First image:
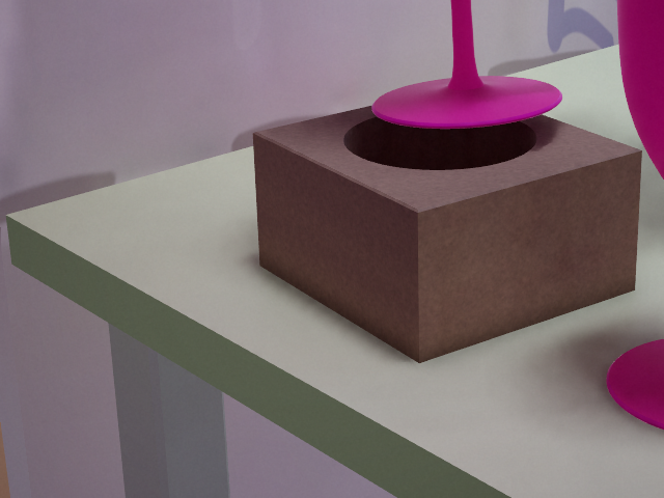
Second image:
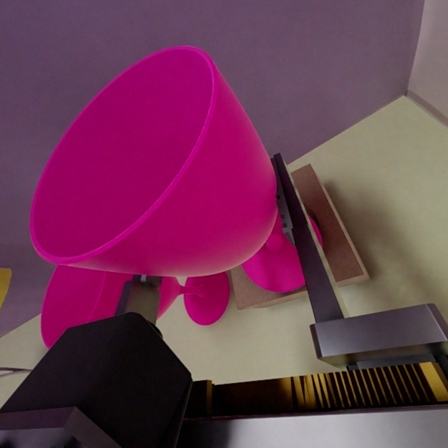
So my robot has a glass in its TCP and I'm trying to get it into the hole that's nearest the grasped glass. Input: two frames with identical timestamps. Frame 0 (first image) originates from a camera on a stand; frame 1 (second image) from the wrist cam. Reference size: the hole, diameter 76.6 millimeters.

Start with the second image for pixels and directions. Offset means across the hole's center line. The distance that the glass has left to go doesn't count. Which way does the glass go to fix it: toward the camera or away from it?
Away from the camera, 8.6 mm.

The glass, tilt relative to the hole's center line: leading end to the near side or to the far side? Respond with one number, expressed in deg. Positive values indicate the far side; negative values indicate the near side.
2

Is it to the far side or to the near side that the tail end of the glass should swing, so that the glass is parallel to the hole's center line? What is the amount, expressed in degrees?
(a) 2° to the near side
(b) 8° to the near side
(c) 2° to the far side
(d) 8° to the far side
c

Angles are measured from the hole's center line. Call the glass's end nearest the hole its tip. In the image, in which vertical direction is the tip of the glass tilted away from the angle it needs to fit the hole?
Down

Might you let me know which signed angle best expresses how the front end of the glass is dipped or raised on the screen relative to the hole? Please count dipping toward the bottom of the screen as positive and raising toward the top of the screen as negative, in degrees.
+4°

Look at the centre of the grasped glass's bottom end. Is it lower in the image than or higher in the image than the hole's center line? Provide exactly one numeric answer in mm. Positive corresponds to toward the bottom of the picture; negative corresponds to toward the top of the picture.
9.7
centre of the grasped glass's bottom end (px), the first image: [466, 103]
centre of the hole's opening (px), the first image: [439, 137]
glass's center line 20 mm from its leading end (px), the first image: [463, 54]
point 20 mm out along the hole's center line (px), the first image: [439, 89]
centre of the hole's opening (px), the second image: [278, 233]
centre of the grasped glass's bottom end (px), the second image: [277, 244]
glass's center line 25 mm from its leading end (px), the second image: [267, 237]
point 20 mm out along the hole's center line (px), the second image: [269, 228]
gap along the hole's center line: 11.8 mm
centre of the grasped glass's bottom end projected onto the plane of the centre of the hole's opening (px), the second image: [281, 246]
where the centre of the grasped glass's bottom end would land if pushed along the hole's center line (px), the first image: [466, 131]
